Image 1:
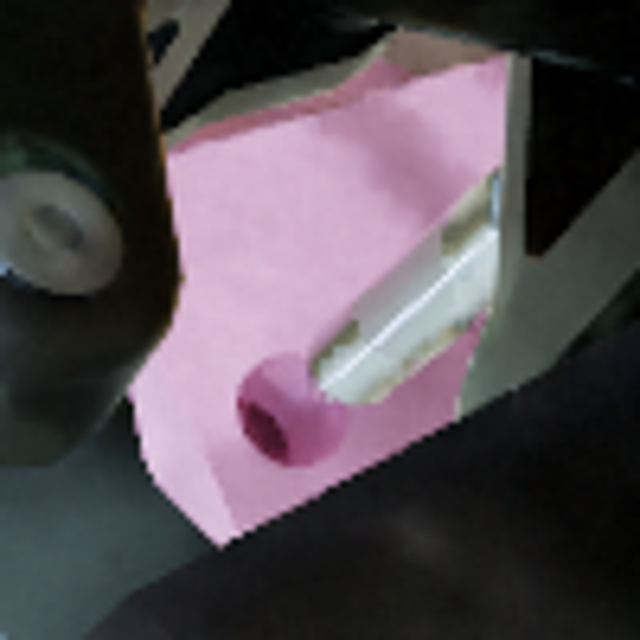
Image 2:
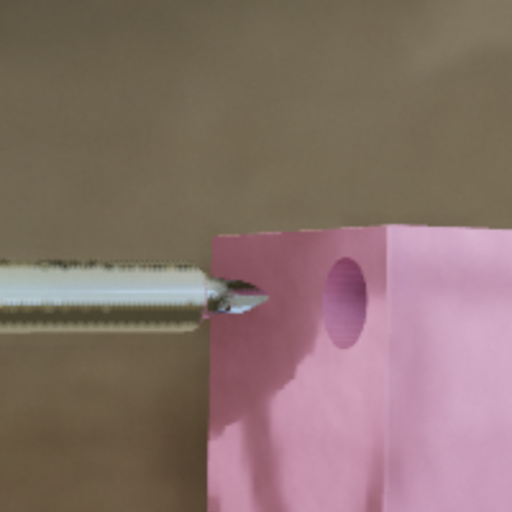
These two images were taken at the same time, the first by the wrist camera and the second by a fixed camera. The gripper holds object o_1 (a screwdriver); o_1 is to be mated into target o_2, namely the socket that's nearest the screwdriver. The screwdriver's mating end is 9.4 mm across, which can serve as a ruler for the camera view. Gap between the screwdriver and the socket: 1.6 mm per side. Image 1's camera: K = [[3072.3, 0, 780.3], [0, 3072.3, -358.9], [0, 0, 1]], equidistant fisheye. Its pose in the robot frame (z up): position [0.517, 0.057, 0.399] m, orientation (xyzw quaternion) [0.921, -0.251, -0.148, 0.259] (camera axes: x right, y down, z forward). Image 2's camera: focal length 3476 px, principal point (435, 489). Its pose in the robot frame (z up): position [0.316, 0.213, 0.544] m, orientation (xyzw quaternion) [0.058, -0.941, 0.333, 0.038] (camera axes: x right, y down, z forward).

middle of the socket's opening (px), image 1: (293, 410)
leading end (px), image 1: (315, 391)
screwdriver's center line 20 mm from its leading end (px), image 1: (383, 334)
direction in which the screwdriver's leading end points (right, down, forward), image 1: [-0.45, 0.48, 0.75]
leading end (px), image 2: (267, 295)
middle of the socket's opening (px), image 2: (344, 303)
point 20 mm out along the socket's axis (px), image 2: (212, 299)
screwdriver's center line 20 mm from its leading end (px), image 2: (131, 295)
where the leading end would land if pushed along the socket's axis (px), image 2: (355, 298)
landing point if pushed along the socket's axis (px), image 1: (271, 424)

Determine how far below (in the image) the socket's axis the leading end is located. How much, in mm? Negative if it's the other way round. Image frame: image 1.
1.9

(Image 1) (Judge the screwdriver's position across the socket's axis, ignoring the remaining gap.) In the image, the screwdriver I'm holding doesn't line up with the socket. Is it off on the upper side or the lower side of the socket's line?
lower

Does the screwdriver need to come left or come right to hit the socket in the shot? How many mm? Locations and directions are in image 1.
Right, 2.3 mm

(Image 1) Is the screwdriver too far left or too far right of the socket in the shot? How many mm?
Left, 2.3 mm

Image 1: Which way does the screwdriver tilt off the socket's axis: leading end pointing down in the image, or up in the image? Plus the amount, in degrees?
1° down

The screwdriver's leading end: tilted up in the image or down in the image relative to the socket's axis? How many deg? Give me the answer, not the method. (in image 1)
1° down

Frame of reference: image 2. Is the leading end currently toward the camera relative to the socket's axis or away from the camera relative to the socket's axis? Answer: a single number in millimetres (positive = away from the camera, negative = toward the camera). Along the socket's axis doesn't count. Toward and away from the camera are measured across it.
-2.9
